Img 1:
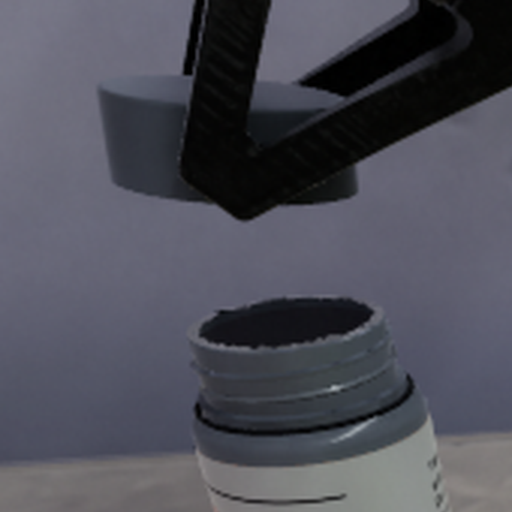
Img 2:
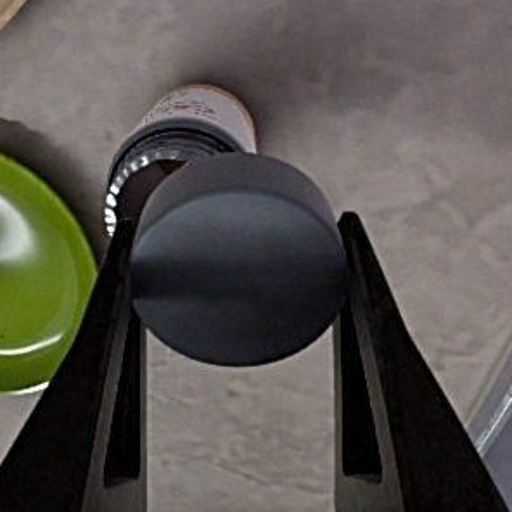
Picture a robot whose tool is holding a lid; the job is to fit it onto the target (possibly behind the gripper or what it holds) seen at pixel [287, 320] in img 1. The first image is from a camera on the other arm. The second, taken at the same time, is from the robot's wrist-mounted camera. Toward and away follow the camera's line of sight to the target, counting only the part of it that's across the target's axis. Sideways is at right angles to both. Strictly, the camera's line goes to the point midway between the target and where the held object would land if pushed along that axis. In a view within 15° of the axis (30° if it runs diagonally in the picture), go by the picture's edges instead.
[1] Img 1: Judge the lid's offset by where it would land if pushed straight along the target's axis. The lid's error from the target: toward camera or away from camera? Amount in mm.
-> Away from camera, 18.7 mm.
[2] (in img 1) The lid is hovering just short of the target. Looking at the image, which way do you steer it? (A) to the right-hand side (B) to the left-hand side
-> A
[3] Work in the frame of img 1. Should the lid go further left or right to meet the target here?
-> right
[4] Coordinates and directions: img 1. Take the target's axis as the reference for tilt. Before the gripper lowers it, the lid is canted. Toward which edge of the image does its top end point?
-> Right
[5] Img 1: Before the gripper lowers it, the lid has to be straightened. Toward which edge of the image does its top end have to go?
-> Left
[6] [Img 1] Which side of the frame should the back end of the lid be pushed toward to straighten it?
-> Left
